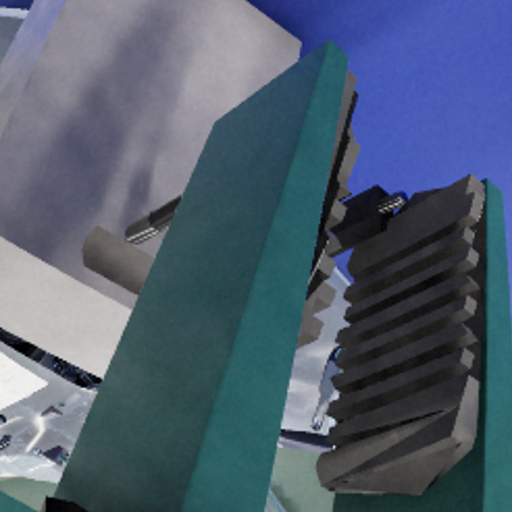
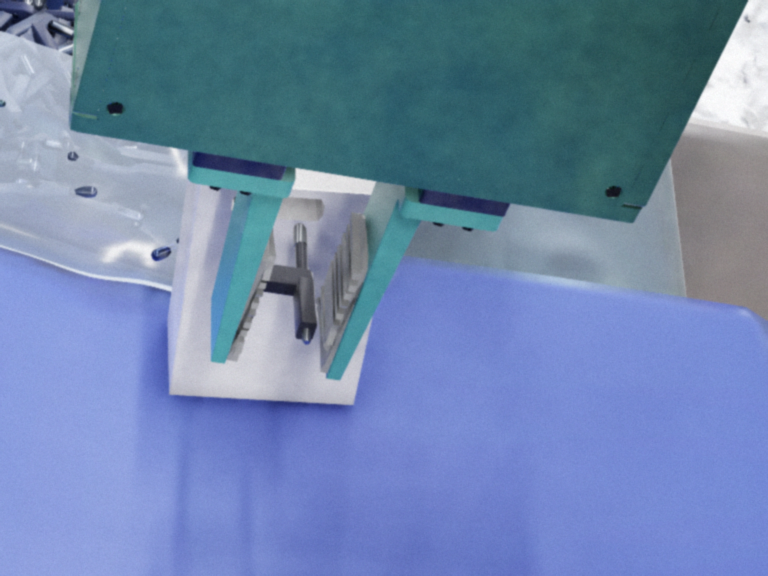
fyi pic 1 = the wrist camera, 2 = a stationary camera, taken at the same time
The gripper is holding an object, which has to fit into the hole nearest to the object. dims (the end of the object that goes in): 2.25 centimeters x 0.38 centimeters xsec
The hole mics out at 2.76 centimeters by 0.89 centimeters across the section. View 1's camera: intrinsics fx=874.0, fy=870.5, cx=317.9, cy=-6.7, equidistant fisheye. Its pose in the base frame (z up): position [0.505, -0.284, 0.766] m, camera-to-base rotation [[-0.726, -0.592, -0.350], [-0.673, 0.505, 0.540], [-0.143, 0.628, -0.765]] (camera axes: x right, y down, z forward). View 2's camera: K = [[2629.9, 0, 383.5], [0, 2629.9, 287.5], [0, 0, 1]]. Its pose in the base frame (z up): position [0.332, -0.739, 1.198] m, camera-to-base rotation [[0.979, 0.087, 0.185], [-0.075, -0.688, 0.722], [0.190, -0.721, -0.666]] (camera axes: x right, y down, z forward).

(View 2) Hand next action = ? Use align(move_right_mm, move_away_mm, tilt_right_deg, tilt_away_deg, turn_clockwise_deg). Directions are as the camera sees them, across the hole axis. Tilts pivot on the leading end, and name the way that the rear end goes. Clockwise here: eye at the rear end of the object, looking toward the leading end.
align(3.0, -2.6, 0, 0, -6)
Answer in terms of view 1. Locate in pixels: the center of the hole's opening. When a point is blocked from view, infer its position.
(147, 277)
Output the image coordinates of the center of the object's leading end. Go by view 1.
(170, 264)
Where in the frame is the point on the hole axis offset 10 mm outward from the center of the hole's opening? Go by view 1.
(178, 261)
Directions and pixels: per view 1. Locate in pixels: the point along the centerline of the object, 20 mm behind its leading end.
(237, 229)
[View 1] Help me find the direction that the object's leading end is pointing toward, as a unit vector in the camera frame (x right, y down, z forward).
[-0.68, 0.51, 0.53]
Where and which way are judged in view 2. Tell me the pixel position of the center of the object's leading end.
(268, 221)
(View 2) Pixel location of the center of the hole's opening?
(277, 207)
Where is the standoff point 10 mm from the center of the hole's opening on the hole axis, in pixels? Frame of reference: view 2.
(279, 230)
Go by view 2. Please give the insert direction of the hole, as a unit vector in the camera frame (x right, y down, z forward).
[-0.08, -0.69, 0.72]
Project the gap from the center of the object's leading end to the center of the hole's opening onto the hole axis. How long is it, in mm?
2.8 mm
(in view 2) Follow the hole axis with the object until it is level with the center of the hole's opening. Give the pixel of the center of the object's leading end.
(268, 214)
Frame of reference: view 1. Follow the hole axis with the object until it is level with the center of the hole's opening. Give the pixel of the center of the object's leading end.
(161, 269)
